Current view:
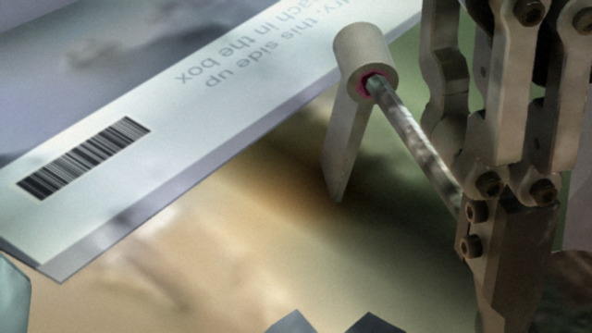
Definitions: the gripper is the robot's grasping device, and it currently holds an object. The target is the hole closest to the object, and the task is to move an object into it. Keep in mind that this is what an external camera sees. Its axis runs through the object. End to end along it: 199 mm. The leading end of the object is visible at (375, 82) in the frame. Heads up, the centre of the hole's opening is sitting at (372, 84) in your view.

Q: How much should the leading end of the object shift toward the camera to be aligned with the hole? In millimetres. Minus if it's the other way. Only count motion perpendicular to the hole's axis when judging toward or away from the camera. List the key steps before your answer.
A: Leading end at (375, 82), hole at (372, 84)
Gap along the axis ≈ 5.0 mm
Pushed straight in, it lands at (372, 72)
Its miss has a component of 10.8 px toward the camera
Scale that way ≈ 2.55 px/mm
Offset = 10.8 / 2.55 = 4.2 mm
=> -4.2

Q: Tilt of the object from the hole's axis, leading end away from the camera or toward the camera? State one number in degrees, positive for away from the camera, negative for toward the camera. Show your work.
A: Leading end at (375, 82)
50 mm back along its center line: (439, 187)
If it were straight, that would be at (414, 190)
The difference has a component of 6.8 px away from the camera
At about 2.61 px/mm, that's 6.8 / 2.61 = 2.6 mm
Its tail end leans asin(2.6 / 50) = 3° that way, so its leading end points toward the camera
=> -3

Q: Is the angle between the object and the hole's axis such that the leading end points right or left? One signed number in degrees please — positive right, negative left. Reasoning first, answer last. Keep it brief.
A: Leading end at (375, 82)
50 mm back along its center line: (439, 187)
If it were straight, that would be at (414, 190)
The difference has a component of 24.6 px right
At about 3.62 px/mm, that's 24.6 / 3.62 = 6.8 mm
Its tail end leans asin(6.8 / 50) = 8° that way, so its leading end points left
=> -8

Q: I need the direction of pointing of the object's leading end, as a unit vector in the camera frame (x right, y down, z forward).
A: [-0.32, -0.62, 0.72]
